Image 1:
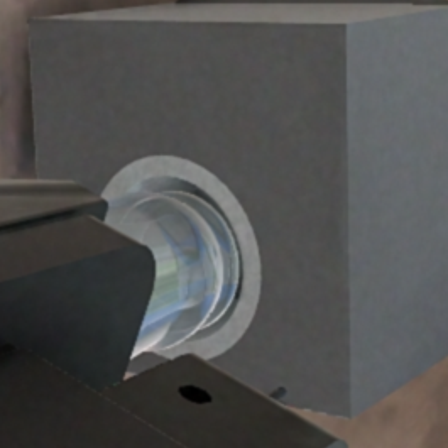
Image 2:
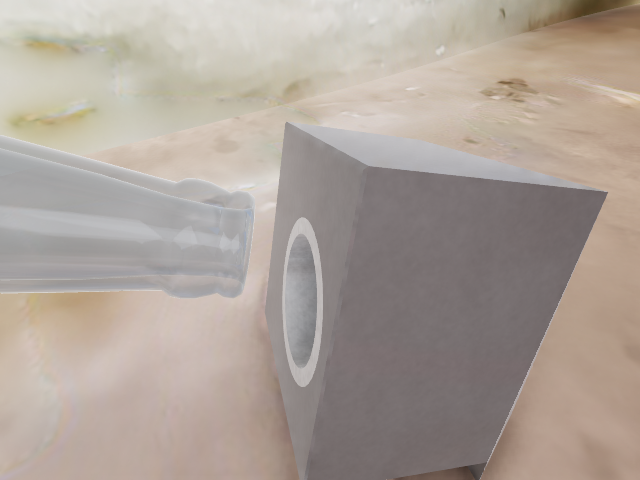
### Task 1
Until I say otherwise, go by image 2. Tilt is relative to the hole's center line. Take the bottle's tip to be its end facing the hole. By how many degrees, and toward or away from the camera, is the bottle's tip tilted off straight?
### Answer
2 degrees, toward the camera.

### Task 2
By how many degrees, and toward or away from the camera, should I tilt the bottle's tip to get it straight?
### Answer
2 degrees, away from the camera.

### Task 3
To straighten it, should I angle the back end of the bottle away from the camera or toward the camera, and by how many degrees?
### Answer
Toward the camera, 2 degrees

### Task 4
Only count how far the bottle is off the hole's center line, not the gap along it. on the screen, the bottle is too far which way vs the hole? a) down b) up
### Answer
b

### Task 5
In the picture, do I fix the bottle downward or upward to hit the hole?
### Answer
Fix it downward in the picture.

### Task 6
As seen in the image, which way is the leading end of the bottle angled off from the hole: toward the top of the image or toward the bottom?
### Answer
bottom

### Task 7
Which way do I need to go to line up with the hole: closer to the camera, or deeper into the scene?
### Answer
Deeper into the scene.

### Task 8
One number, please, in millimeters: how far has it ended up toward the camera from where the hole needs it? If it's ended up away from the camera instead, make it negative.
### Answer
+2.0 mm
